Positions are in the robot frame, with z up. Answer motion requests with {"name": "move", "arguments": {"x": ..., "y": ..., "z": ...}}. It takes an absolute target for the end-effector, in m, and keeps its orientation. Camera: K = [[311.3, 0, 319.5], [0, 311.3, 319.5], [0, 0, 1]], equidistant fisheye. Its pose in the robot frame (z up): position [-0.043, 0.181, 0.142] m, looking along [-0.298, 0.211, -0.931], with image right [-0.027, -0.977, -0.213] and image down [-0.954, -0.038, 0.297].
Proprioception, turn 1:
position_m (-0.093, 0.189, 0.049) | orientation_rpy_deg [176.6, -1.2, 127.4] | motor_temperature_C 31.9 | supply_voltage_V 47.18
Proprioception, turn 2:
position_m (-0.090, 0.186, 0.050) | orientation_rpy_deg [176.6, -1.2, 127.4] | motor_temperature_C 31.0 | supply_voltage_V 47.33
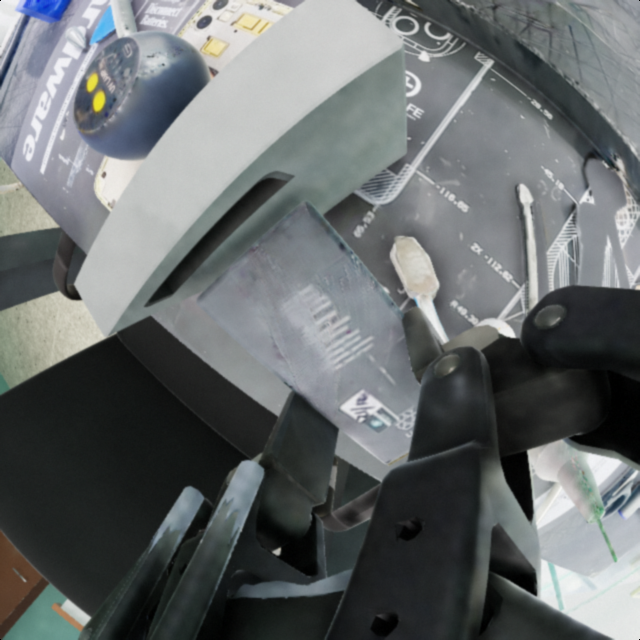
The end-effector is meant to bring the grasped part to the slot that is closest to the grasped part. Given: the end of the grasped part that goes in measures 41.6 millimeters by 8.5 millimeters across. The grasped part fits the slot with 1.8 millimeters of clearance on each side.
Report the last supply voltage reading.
47.33 V
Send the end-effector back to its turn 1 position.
{"name": "move", "arguments": {"x": -0.093, "y": 0.189, "z": 0.049}}
